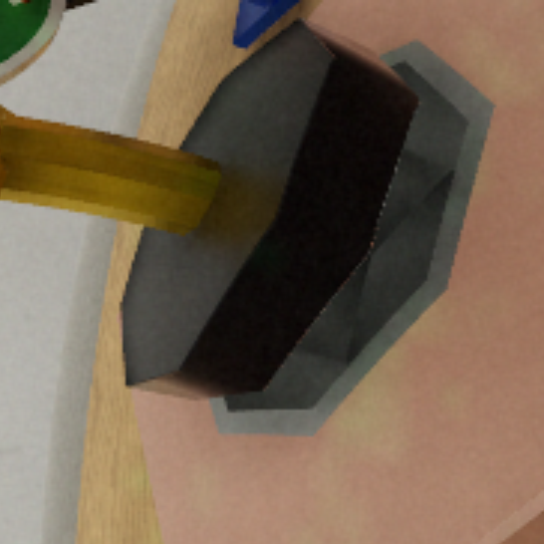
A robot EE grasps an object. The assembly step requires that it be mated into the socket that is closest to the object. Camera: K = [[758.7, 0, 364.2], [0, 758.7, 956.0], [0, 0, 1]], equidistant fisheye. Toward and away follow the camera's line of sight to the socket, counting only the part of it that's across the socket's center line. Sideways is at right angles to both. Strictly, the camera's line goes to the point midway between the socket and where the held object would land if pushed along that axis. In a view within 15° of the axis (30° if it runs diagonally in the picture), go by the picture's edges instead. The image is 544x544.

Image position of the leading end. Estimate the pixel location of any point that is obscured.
(281, 223)

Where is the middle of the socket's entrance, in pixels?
(308, 233)

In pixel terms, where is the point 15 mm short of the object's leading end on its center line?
(157, 186)

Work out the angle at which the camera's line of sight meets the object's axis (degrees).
70

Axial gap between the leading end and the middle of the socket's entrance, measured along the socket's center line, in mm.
3 mm

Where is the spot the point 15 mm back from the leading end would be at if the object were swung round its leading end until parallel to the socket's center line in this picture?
(159, 189)

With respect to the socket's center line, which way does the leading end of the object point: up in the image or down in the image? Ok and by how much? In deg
1 degree down

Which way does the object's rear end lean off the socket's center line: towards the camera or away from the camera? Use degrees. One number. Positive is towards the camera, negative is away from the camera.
-5
